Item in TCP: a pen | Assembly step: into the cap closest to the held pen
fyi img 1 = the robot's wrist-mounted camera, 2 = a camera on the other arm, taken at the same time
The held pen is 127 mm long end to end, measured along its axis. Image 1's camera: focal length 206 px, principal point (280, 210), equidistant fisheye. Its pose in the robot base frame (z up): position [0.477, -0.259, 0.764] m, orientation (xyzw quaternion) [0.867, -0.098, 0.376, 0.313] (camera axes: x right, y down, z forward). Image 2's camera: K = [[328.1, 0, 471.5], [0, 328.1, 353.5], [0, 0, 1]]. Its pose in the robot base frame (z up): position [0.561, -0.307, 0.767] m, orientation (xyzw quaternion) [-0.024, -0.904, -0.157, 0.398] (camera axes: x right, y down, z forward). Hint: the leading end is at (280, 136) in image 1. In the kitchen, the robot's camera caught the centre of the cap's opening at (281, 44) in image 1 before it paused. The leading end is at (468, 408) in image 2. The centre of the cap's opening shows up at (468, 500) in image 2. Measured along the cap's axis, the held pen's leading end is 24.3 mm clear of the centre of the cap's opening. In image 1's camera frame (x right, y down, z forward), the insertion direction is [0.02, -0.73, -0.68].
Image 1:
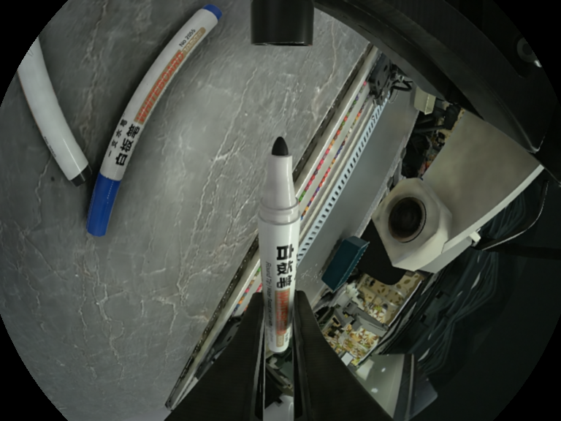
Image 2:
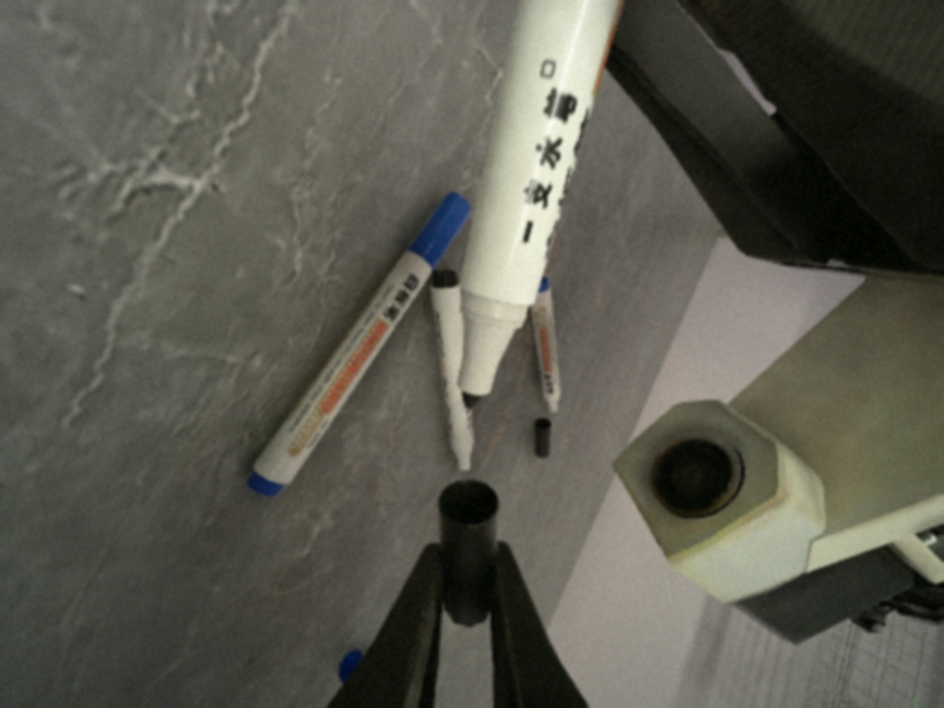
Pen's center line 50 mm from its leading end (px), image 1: (278, 270)
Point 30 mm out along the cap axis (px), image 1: (279, 155)
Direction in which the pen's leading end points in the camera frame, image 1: [0.01, -0.86, -0.50]
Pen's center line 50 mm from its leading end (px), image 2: (539, 125)
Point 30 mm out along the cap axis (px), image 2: (468, 382)
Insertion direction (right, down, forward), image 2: [0.00, 0.94, 0.35]
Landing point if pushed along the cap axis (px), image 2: (468, 500)
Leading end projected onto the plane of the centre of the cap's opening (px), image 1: (281, 44)
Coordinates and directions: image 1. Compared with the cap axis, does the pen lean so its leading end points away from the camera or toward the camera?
Away
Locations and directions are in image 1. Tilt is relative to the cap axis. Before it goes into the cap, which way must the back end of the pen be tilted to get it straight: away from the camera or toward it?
The back end must be tilted 12.6° away from the camera.
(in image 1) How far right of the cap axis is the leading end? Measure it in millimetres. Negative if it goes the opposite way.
0.0
